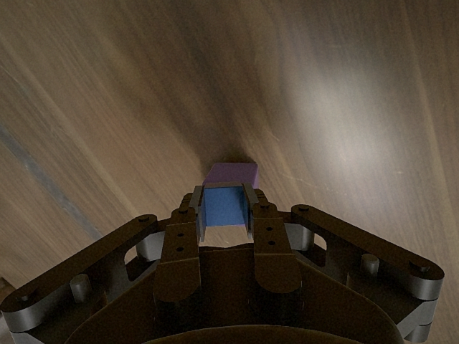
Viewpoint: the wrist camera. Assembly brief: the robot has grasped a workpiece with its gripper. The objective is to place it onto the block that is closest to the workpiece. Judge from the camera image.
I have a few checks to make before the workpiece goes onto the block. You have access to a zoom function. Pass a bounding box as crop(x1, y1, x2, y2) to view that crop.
crop(150, 120, 280, 250)
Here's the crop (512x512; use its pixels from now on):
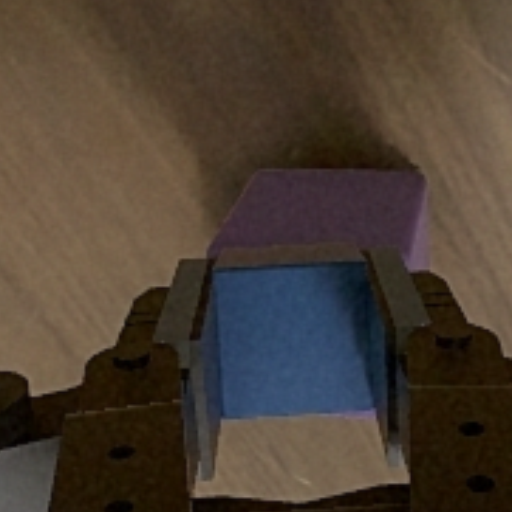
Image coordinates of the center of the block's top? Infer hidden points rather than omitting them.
(310, 339)
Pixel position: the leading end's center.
(291, 309)
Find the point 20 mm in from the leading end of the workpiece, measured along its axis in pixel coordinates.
(293, 334)
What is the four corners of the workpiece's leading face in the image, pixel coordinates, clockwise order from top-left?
(221, 248), (354, 240), (361, 370), (229, 378)
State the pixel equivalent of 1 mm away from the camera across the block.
4.0
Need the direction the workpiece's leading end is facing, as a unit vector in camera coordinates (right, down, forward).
[-0.04, -0.09, 1.00]
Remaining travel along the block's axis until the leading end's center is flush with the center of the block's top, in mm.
10 mm
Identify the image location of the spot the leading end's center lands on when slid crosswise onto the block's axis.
(300, 367)
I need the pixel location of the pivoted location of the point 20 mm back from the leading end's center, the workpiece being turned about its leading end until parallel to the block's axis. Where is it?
(265, 373)
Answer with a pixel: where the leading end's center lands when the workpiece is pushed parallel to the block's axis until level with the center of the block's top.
(302, 283)
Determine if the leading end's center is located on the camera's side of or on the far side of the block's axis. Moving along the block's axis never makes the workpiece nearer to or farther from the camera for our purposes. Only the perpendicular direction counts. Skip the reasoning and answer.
Camera's side
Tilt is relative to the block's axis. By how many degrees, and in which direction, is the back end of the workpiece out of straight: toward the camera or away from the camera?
25°, toward the camera
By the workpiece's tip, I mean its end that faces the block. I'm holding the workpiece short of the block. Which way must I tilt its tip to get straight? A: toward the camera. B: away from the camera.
A
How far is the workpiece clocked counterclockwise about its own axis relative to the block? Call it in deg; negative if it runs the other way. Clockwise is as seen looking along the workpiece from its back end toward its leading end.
1
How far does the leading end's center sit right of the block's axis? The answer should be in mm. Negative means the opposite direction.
-5
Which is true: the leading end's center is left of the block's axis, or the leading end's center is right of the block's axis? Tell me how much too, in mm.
Left, 5 mm
